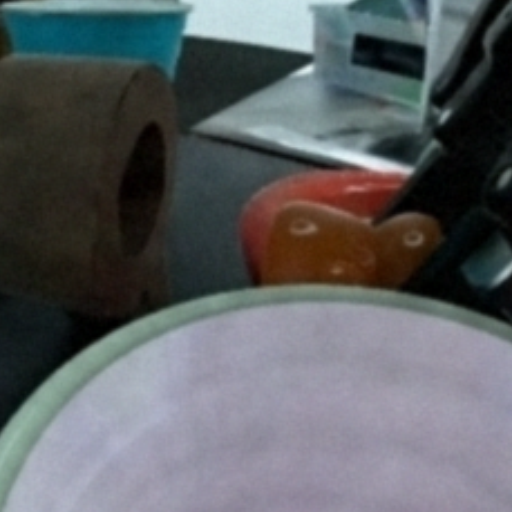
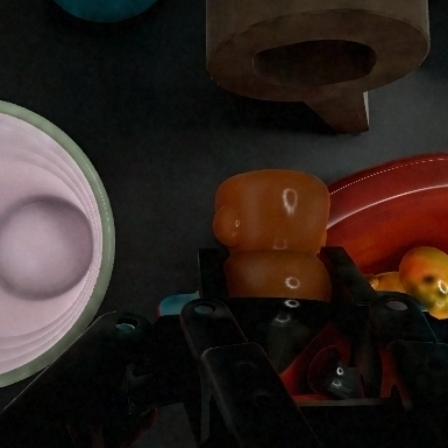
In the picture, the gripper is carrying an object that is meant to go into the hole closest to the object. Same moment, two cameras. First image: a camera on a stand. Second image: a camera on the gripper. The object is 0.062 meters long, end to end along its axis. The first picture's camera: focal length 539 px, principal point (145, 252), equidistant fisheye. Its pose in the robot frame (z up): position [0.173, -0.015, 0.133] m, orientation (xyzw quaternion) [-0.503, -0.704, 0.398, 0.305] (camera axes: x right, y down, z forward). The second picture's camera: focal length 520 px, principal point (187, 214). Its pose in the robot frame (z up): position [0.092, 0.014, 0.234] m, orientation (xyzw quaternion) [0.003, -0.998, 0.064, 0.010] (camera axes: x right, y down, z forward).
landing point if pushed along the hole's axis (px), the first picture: (128, 251)
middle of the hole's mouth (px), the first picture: (144, 191)
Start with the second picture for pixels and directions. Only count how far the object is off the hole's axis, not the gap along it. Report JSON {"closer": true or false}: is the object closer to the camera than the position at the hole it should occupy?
{"closer": false}
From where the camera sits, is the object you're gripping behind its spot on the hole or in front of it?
Behind
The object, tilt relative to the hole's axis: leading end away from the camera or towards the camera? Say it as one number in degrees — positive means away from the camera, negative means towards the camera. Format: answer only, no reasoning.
+7
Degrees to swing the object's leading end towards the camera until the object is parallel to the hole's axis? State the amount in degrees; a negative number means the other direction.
+7
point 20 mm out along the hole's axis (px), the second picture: (314, 127)
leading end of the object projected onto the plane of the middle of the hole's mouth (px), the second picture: (267, 79)
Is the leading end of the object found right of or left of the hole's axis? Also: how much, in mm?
left, 14.5 mm
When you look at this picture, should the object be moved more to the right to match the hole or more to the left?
right
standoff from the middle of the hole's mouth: 34.6 mm
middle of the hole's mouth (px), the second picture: (312, 66)
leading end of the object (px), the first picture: (264, 276)
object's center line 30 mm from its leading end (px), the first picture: (388, 286)
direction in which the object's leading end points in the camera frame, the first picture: [-0.94, -0.07, 0.33]
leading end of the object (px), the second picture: (269, 180)
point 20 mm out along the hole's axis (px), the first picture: (219, 203)
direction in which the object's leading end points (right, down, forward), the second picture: [0.02, -0.97, 0.25]
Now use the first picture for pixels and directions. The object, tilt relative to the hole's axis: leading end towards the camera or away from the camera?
away
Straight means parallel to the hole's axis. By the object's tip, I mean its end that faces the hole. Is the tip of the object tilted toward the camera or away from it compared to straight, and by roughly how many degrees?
Away from the camera, 4°
